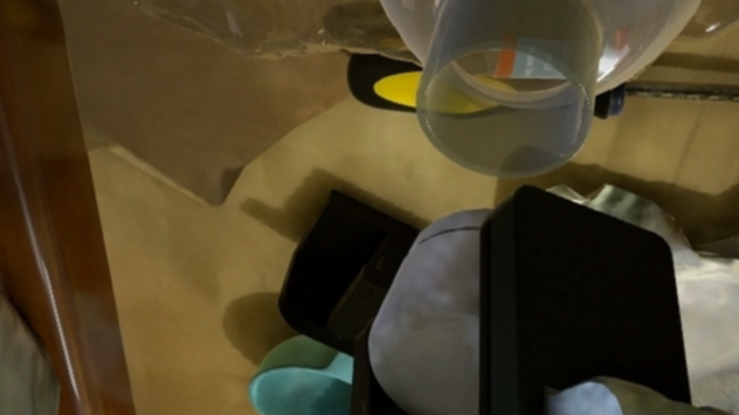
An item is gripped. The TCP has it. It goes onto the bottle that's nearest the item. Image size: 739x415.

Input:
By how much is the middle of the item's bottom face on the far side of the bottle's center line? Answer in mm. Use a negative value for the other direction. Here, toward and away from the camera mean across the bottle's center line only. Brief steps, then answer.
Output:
Leading end at (509, 290), bottle at (501, 114)
Gap along the axis ≈ 33.4 mm
Pushed straight on, it lands at (540, 111)
Its miss has a component of 10.1 px to the near side
Scale that way ≈ 5.31 px/mm
Offset = 10.1 / 5.31 = 1.9 mm
Answer: -1.9

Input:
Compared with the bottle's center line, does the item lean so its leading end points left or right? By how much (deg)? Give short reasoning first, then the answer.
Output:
Leading end at (509, 290)
10 mm back along its center line: (485, 350)
If it were straight, that would be at (498, 356)
The difference has a component of 14.3 px left
At about 8.72 px/mm, that's 14.3 / 8.72 = 1.6 mm
Its back end leans asin(1.6 / 10) = 9° that way, so its leading end points right
Answer: right, 9°

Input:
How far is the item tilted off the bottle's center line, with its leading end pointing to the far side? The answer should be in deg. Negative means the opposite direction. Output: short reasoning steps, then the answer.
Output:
Leading end at (509, 290)
10 mm back along its center line: (485, 350)
If it were straight, that would be at (498, 356)
The difference has a component of 2.4 px to the near side
At about 5.11 px/mm, that's 2.4 / 5.11 = 0.5 mm
Its back end leans asin(0.5 / 10) = 3° that way, so its leading end points to the far side
Answer: 3

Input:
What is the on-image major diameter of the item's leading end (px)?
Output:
216 px

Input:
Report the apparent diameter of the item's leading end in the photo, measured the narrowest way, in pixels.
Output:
146 px

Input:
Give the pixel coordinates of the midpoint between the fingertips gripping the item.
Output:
(505, 287)

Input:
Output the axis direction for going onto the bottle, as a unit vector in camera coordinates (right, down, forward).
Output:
[0.19, -0.73, 0.66]

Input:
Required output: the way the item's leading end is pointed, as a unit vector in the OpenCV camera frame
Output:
[0.35, -0.66, 0.67]
